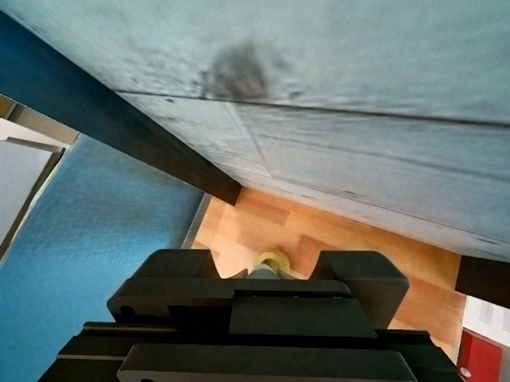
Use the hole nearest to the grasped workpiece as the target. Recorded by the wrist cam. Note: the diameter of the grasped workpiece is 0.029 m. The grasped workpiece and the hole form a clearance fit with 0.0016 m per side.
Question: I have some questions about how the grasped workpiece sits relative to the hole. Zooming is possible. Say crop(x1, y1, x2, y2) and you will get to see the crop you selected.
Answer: crop(220, 220, 320, 320)
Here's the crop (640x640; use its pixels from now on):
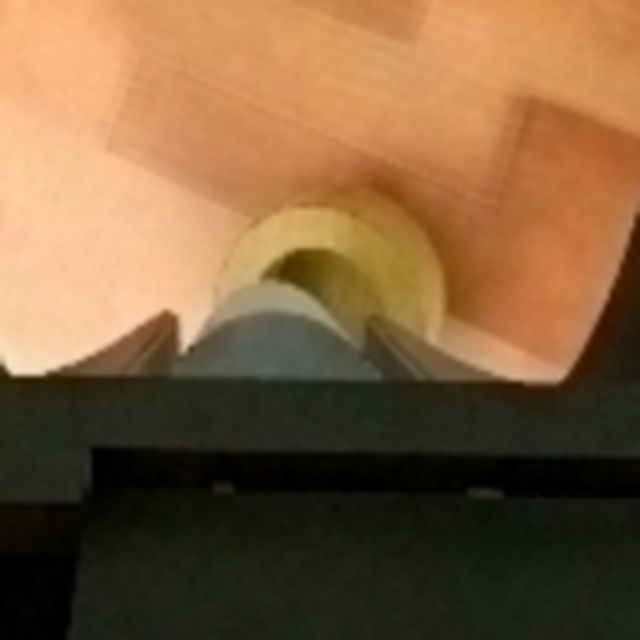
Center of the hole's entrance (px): (316, 323)
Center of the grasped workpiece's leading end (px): (269, 361)
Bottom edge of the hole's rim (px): (318, 402)
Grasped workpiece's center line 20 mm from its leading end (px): (270, 374)
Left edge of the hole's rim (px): (248, 318)
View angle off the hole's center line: 18 degrees
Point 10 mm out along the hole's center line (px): (307, 334)
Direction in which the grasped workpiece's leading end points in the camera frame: [0.04, 0.39, 0.92]

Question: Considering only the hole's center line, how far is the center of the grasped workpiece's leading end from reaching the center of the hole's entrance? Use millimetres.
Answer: Hard to tell from this far: roughly 9 to 35 mm. A closer look would help.
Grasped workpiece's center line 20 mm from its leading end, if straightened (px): (242, 393)
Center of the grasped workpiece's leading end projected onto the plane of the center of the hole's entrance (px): (302, 323)

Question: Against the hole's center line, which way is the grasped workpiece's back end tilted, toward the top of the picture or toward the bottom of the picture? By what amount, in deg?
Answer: Up, 9 degrees

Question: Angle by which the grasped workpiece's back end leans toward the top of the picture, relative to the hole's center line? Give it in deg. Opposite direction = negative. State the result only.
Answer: 9

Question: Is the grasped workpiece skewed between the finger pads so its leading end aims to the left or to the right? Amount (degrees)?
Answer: 0 degrees
